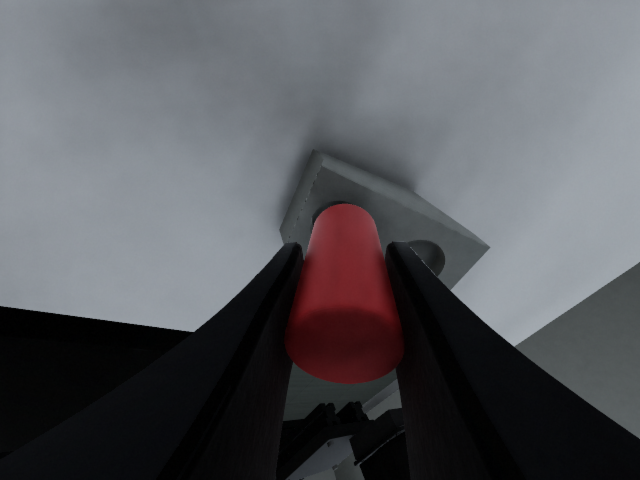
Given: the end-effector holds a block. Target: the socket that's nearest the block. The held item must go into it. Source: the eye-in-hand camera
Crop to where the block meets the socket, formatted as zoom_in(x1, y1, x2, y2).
zoom_in(200, 200, 450, 450)
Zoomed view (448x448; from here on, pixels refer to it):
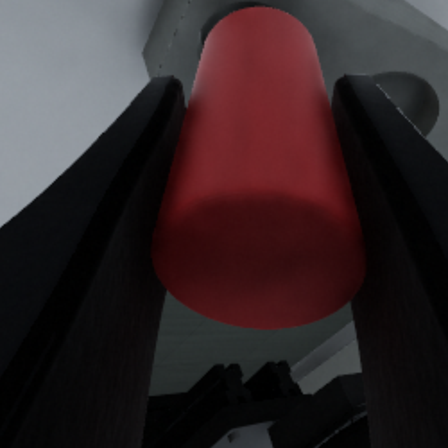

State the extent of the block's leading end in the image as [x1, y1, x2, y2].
[202, 5, 316, 105]

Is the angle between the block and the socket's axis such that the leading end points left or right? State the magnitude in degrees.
1° right

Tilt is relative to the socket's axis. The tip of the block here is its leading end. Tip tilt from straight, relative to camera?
2° toward the camera.

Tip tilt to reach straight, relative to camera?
2° away from the camera.

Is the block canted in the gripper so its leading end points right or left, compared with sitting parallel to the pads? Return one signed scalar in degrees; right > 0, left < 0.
0

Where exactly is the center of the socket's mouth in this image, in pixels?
(247, 50)

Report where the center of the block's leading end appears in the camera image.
(258, 59)

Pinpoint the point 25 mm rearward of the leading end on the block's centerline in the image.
(257, 117)

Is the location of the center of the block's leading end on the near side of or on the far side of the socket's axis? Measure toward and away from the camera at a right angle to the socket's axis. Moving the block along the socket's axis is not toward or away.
Near side

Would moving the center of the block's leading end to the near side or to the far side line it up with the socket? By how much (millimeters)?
4.1 mm to the far side

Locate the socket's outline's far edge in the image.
(248, 94)

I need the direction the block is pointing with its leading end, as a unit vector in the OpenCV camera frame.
[0.10, -0.48, 0.87]

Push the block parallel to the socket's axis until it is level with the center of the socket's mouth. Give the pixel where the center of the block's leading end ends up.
(257, 36)
